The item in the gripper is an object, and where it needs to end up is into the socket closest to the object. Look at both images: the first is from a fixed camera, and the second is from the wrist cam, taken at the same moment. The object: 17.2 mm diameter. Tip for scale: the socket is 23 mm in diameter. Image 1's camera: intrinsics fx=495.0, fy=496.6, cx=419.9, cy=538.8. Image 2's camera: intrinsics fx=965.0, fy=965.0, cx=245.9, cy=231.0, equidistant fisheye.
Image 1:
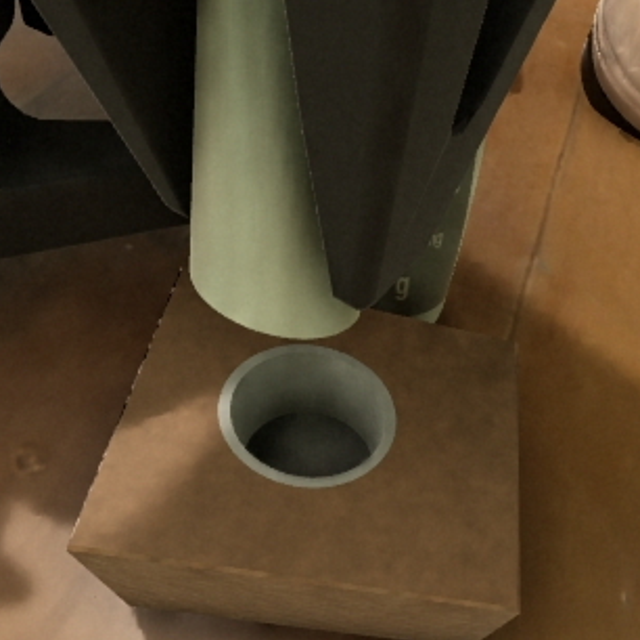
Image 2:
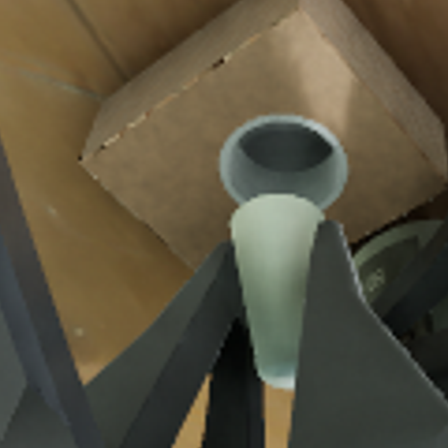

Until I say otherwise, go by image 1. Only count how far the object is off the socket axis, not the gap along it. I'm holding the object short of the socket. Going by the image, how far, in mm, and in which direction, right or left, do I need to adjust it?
3.5 mm, right
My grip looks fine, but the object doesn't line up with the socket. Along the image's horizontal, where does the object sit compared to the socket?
To the left of it.
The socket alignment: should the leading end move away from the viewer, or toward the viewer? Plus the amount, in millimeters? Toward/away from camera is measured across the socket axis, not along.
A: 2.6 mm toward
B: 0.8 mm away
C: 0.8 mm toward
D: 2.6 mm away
D
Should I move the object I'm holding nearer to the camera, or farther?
I should move it farther.
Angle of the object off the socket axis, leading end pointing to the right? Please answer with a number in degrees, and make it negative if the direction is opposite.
-7
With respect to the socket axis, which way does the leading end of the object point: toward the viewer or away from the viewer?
toward
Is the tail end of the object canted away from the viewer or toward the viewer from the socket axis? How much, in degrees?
away, 11°
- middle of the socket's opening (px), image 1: (310, 411)
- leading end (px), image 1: (279, 289)
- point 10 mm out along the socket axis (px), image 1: (311, 364)
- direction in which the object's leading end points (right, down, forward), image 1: [-0.30, 0.57, 0.77]
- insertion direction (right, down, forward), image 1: [-0.21, 0.40, 0.89]
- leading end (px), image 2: (278, 223)
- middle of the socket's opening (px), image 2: (283, 169)
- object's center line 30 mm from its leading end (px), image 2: (280, 366)
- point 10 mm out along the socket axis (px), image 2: (280, 198)
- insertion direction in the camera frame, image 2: [0.09, -0.62, 0.78]
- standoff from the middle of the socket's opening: 23.6 mm
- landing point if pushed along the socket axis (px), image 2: (284, 151)
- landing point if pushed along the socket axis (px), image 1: (286, 424)
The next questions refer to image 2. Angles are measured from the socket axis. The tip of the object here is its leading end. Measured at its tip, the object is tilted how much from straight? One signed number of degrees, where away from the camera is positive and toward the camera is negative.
-12°
